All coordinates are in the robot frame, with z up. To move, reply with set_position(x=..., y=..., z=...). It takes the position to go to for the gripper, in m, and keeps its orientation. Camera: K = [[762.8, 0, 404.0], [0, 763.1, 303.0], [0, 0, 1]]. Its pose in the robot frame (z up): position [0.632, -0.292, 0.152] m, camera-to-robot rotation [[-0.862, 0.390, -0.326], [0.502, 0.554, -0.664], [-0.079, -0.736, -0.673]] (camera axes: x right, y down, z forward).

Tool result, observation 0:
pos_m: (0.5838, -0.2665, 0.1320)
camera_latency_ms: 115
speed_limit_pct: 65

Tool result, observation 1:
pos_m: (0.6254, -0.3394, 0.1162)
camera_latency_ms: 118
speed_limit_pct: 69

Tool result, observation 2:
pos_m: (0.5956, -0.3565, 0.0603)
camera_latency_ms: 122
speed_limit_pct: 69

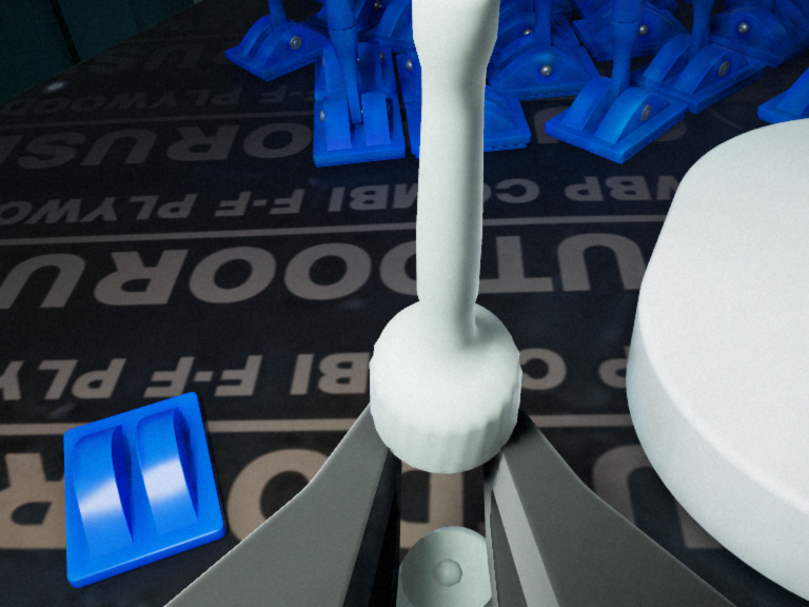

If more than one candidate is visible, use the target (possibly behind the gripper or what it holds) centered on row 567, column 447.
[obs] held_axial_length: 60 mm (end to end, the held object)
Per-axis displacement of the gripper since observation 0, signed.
(0.0118, -0.0900, -0.0717)
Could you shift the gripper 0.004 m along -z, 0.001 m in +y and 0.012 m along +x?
set_position(x=0.6076, y=-0.3555, z=0.0563)
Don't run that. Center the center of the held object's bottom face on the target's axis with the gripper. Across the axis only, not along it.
set_position(x=0.6001, y=-0.3506, z=0.0603)
